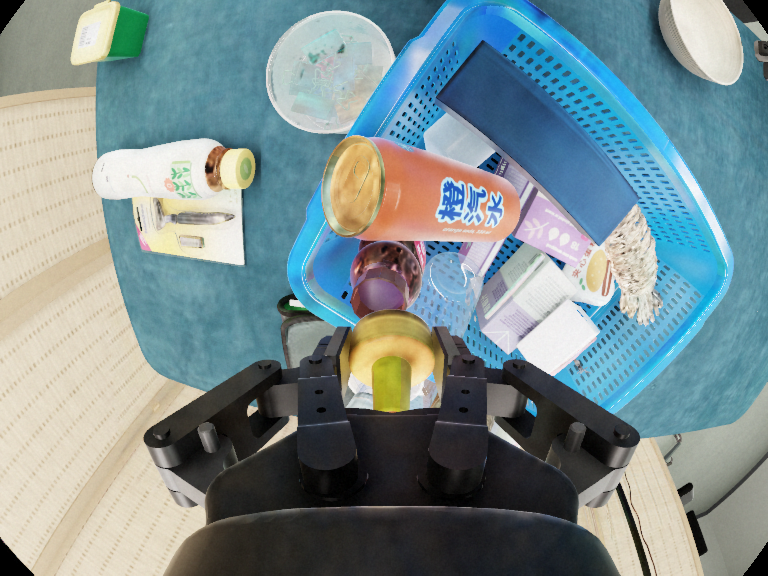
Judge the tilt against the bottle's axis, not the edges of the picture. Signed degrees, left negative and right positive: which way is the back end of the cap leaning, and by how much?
+8°
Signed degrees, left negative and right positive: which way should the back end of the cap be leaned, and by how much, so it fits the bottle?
-8°
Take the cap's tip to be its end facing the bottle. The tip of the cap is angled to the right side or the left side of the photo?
It is angled to the left side.
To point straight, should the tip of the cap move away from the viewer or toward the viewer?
away
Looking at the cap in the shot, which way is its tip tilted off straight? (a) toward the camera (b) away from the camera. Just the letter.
a
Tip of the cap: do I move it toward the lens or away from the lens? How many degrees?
Away from the lens, 8°
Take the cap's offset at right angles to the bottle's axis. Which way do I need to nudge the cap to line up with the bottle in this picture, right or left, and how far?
Left, 11.5 mm
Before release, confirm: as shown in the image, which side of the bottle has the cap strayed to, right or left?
Right
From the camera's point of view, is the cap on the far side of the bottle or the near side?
The near side
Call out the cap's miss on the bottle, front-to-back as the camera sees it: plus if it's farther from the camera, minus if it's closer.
-3.1 mm
